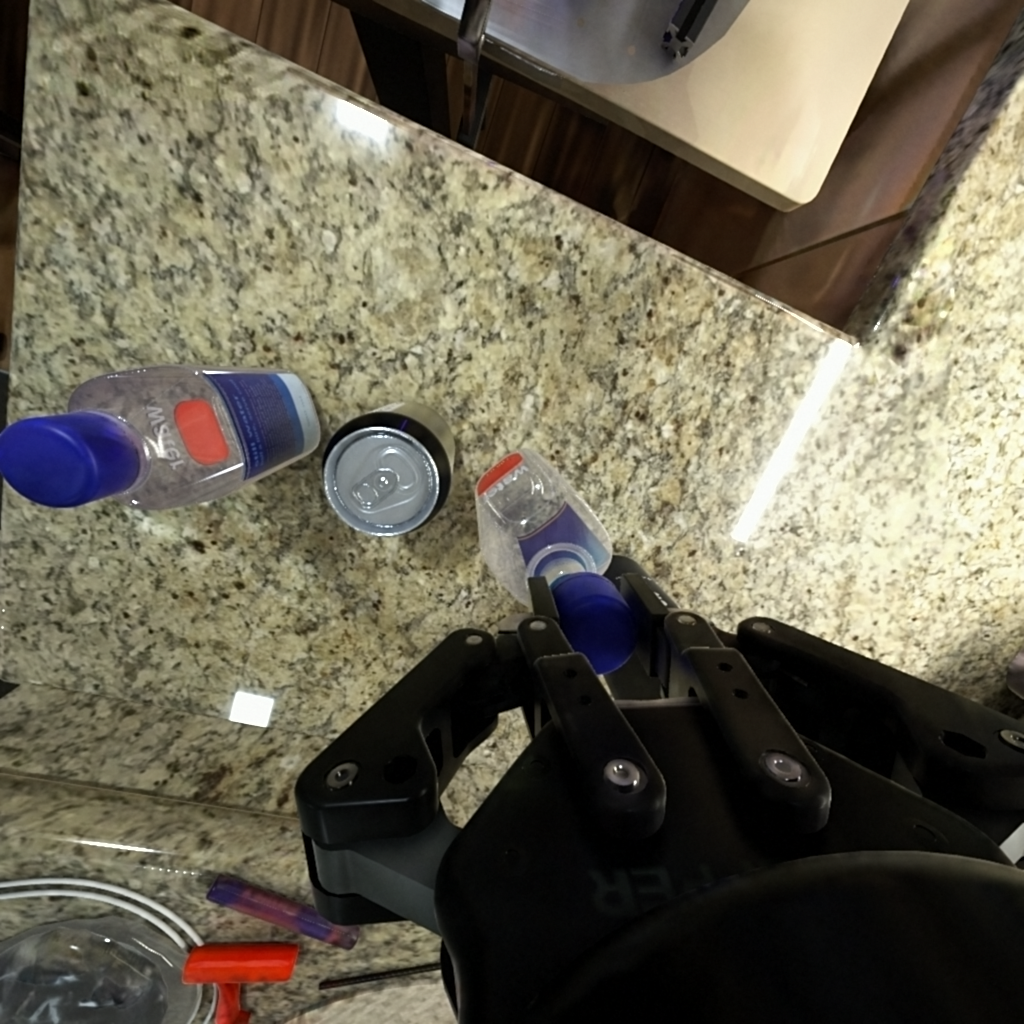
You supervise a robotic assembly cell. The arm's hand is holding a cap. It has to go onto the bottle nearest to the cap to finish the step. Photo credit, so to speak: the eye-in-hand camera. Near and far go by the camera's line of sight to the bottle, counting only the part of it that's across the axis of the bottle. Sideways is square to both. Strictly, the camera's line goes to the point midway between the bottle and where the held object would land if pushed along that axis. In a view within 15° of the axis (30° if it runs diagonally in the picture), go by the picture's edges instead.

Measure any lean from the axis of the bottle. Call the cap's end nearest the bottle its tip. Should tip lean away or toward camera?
toward
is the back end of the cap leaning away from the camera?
no
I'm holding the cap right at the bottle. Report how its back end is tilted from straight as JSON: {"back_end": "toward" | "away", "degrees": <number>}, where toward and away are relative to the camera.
{"back_end": "toward", "degrees": 6}
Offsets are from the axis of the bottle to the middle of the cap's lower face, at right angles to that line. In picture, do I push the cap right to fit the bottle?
No
